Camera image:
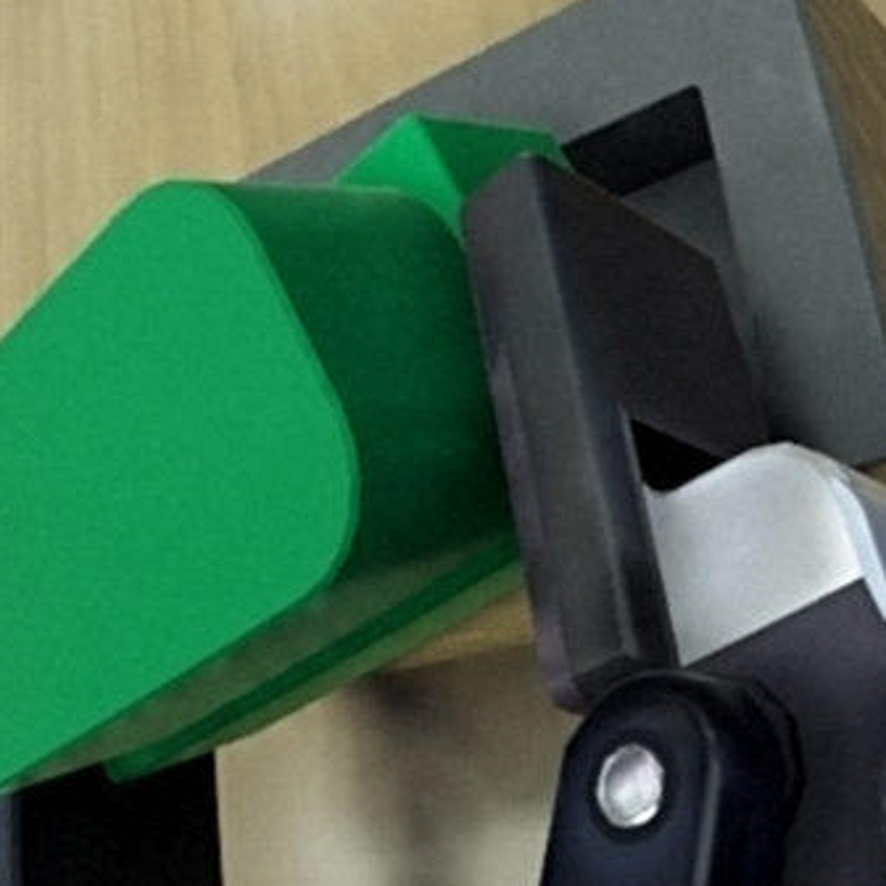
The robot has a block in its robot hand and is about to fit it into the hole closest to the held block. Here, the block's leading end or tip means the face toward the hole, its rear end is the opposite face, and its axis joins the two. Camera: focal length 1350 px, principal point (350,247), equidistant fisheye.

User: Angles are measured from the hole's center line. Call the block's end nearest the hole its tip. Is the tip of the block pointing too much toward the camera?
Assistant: No
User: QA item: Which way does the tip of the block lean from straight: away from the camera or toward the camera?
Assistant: The tip leans 7° away from the camera.
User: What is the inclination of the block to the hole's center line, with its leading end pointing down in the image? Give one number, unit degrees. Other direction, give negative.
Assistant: -16
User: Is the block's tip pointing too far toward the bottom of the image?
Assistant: No
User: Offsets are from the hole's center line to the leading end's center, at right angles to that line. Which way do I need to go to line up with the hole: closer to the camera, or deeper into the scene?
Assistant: Deeper into the scene.
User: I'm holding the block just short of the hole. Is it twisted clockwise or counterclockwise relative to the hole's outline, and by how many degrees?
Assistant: Counterclockwise, 13 degrees.
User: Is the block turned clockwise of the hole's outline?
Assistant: No.
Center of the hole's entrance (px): (448,348)
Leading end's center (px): (381,469)
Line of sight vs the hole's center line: 41 degrees
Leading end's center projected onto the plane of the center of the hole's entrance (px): (448,486)
